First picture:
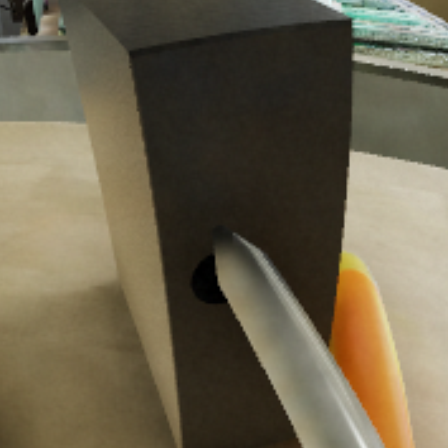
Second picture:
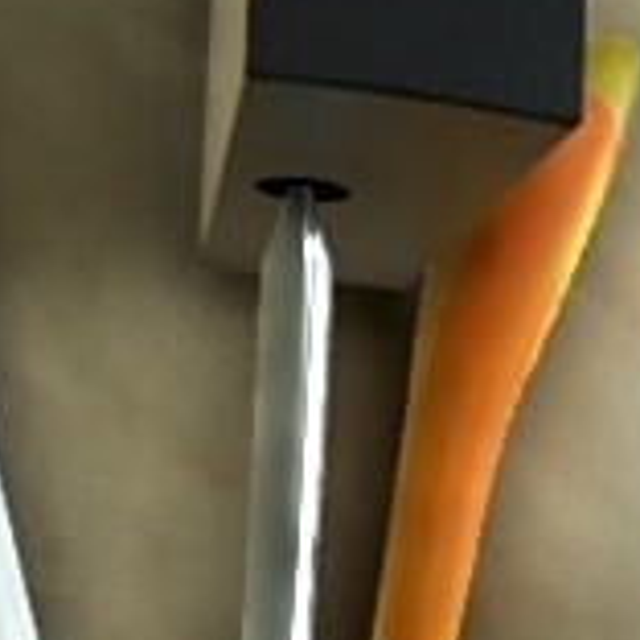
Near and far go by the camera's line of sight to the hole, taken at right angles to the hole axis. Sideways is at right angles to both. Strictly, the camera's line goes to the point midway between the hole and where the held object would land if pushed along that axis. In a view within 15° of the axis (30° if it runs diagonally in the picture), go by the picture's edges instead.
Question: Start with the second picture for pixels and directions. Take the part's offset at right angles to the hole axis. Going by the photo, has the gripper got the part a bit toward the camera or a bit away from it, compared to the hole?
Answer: A bit toward the camera, 10 mm.
